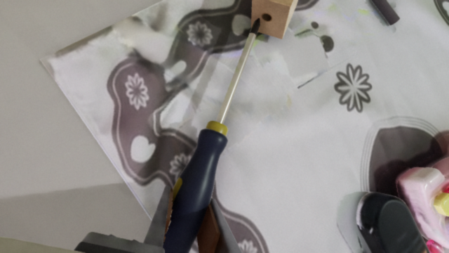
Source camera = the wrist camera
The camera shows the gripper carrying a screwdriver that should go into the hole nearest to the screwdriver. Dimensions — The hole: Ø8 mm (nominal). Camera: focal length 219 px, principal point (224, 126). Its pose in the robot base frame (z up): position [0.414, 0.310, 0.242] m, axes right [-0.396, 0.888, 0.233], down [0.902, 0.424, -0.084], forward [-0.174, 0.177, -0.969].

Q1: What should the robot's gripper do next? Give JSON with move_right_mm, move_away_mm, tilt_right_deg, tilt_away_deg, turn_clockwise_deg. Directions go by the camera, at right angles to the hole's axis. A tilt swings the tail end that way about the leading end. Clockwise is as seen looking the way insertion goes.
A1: {"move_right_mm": 5.7, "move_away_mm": -2.9, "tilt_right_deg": -3, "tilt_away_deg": 1, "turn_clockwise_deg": 0}
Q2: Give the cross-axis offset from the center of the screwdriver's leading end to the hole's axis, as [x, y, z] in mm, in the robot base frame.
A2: [0.0, 5.3, 3.6]
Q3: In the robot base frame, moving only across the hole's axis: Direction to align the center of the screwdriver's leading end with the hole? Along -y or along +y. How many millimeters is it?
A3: 5.3 mm +y
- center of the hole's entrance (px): (266, 17)
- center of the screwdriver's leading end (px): (258, 18)
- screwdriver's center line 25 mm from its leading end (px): (249, 43)
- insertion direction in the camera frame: [0.40, -0.90, 0.17]
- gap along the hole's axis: 2.1 mm
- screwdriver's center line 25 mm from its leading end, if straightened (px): (248, 42)
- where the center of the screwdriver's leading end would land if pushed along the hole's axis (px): (259, 16)
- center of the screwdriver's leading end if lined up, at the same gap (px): (265, 19)
